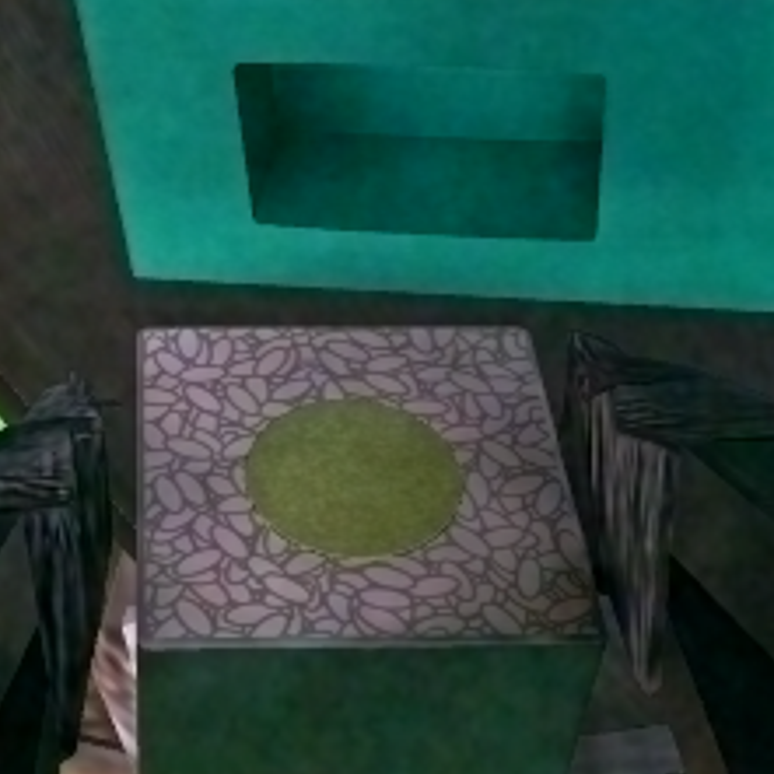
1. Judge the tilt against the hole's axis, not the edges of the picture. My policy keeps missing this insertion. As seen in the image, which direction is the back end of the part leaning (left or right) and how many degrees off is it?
Right, 12.1 degrees
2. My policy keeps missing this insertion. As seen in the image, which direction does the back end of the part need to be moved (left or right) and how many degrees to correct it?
Left, 12.1 degrees
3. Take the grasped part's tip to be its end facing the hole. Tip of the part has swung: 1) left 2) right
1
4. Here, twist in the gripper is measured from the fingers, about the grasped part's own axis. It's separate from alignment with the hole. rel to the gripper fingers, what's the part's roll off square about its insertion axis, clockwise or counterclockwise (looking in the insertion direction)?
clockwise
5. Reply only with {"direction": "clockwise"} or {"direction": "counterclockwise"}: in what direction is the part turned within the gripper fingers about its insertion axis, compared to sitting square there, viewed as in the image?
{"direction": "clockwise"}
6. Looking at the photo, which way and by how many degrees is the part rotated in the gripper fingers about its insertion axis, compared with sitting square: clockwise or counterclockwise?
clockwise, 5.3°
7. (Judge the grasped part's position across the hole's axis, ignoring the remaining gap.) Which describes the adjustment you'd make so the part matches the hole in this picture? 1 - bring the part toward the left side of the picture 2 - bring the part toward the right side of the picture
2
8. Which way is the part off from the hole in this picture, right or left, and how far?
Left, 4.8 mm
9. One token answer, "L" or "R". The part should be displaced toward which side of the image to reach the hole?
R
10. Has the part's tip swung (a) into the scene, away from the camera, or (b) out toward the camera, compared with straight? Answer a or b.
a
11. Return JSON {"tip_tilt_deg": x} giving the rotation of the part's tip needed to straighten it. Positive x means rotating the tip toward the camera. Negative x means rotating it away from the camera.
{"tip_tilt_deg": 5.2}
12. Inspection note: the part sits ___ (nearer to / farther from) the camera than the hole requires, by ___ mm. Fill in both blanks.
Farther from, 3.1 mm
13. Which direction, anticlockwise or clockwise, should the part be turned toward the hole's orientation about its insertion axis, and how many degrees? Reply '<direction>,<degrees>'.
anticlockwise,7.7
